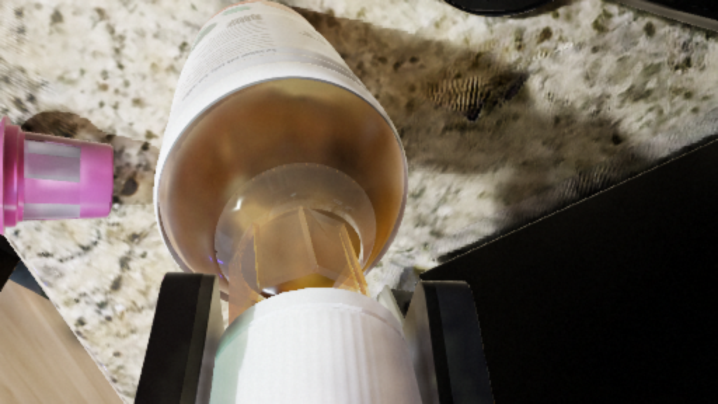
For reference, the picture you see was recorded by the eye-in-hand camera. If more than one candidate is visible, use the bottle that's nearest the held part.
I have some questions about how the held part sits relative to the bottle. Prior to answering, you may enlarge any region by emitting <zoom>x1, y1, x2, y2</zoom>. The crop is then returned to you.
<zoom>160, 114, 450, 404</zoom>
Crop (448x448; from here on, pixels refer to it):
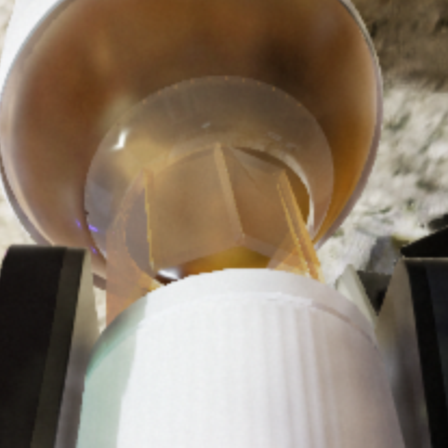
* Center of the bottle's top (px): (227, 334)
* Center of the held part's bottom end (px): (235, 379)
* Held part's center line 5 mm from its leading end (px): (239, 419)
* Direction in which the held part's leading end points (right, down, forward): [-0.14, -0.56, 0.82]
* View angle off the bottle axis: 38.9°
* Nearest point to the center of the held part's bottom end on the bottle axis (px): (236, 380)
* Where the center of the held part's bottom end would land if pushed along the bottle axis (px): (226, 333)
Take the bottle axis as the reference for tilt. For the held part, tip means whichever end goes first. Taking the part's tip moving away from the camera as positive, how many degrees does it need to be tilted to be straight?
7.8°
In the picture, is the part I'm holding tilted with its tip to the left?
No
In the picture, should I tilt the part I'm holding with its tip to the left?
Yes
